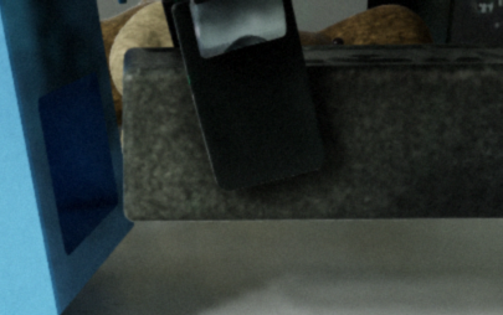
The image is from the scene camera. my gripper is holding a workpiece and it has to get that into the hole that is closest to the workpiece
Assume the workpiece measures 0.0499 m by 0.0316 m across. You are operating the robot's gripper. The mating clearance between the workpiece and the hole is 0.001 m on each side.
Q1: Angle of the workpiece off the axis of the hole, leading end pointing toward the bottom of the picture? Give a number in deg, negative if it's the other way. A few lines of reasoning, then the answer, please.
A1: Leading end at [123, 128]
50 mm back along its center line: [349, 126]
If it were straight, that would be at [352, 96]
The difference has a component of 29.3 px toward the bottom of the picture
At about 4.64 px/mm, that's 29.3 / 4.64 = 6.3 mm
Its tail end leans asin(6.3 / 50) = 7° that way, so its leading end points toward the top of the picture
Final answer: -7
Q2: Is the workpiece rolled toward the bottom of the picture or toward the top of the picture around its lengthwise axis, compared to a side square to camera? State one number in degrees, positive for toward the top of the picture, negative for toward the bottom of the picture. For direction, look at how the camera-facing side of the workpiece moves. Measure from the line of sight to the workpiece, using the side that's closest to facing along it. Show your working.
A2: Across its leading end, its midline runs from [122, 57] to [124, 196]
Square to the camera, that would run from [122, 57] to [124, 198]
So it's rolled about 9° toward the bottom of the picture
Final answer: -9
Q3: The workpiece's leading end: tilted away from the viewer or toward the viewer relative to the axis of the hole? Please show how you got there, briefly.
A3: If it were straight, the workpiece would be seen about 77° from end-on
It's seen about 90° from end-on
Its tail end leans 90 - 77 = 13° away from the viewer, so its leading end points toward the viewer
Final answer: toward
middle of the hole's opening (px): [82, 157]
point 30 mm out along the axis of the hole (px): [212, 139]
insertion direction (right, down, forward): [-0.96, 0.11, 0.26]
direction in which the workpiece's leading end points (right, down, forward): [-1.00, 0.01, 0.03]
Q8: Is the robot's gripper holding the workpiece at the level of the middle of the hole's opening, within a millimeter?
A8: no
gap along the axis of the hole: 10.7 mm
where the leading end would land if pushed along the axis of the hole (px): [77, 134]
